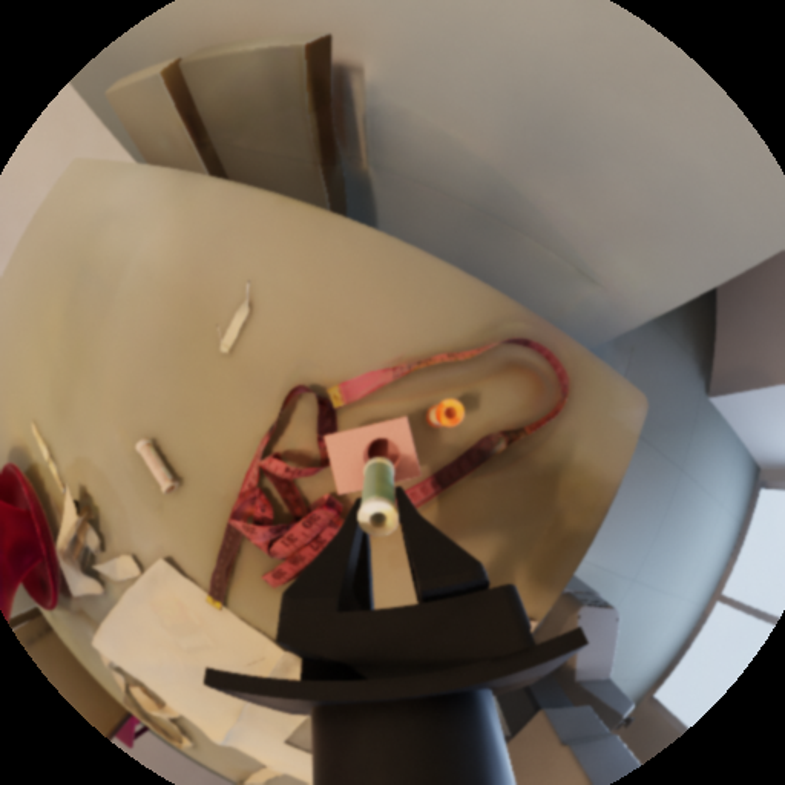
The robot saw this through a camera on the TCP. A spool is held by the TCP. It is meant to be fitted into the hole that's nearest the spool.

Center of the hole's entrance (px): x=381, y=456
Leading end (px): x=379, y=470
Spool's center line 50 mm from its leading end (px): x=378, y=512
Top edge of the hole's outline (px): x=381, y=437
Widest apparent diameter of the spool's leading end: 30 px
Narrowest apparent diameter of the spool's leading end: 28 px
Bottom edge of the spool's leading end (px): x=379, y=484
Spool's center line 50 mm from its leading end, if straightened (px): x=373, y=484
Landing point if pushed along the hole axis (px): x=380, y=467
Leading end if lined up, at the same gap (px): x=380, y=457
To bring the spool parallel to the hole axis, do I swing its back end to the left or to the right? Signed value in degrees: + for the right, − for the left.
-2
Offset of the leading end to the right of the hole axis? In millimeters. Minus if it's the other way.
-0.9
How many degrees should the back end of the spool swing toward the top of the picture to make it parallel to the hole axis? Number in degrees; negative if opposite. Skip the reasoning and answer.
15
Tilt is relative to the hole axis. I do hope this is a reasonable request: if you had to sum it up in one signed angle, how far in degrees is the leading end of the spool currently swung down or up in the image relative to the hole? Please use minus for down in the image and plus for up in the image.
+15°
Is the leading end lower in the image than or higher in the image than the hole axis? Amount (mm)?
Lower, 7.5 mm
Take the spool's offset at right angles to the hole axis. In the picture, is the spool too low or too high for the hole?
It's too low in the picture.
